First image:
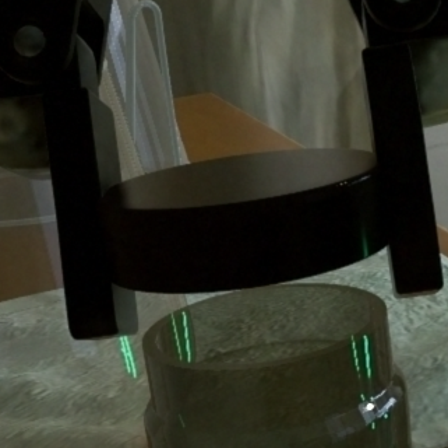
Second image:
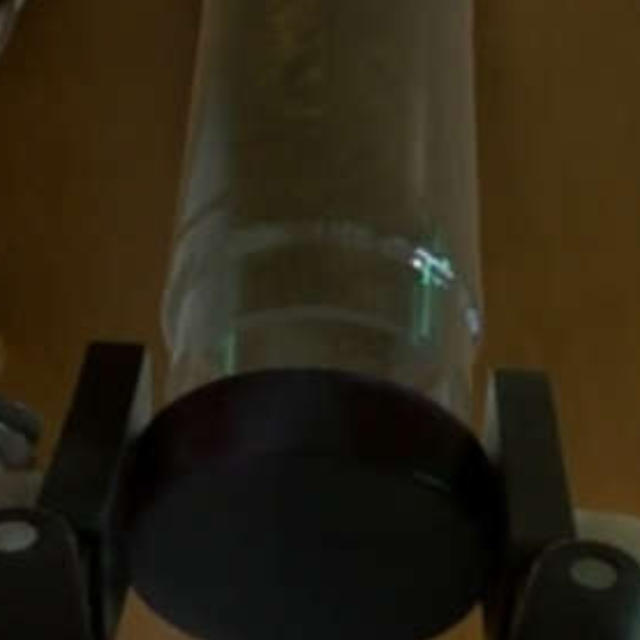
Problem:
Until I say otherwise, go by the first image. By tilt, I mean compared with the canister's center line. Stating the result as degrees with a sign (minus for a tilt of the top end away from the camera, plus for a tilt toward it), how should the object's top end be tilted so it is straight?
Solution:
+3°
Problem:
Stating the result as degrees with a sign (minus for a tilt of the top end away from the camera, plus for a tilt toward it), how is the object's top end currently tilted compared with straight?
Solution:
-3°
